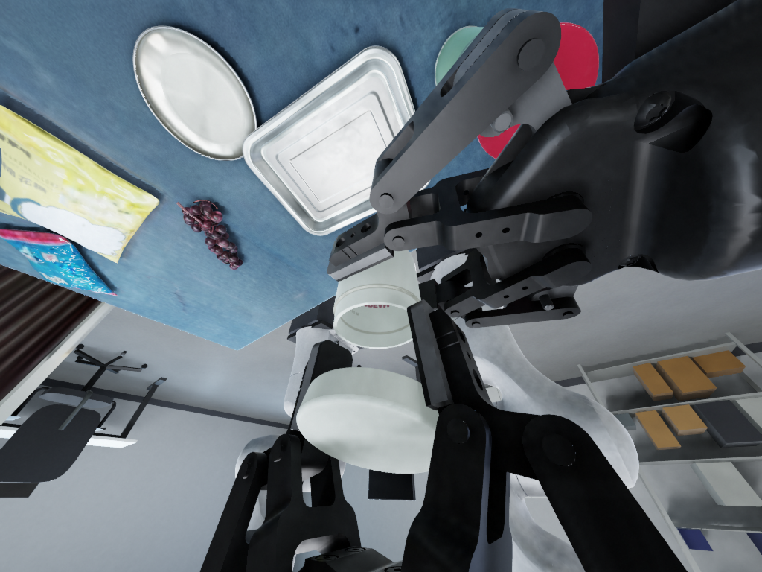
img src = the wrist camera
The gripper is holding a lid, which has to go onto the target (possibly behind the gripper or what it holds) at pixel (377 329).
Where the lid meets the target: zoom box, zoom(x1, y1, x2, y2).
zoom(250, 180, 530, 460)
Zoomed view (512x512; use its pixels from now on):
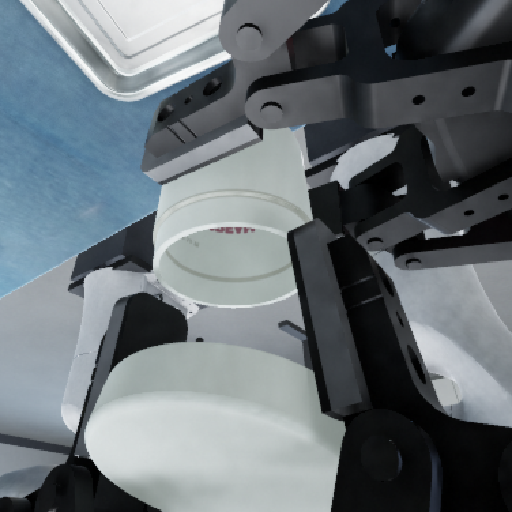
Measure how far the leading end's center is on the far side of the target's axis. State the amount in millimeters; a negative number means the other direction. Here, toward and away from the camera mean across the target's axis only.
-8.1
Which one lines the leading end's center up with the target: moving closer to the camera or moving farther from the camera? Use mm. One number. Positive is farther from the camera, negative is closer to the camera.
+8.1
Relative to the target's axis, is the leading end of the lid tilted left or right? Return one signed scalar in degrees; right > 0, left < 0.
+9
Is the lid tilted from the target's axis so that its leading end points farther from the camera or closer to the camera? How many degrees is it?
13° farther
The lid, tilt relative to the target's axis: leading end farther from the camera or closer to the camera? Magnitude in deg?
13° farther
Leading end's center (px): (231, 423)
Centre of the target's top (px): (234, 272)
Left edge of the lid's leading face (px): (107, 400)
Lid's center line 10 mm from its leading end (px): (222, 478)
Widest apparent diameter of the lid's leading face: 268 px
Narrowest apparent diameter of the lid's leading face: 132 px
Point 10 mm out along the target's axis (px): (233, 305)
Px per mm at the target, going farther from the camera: 1.9
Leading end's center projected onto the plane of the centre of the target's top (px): (234, 256)
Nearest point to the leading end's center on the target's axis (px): (231, 432)
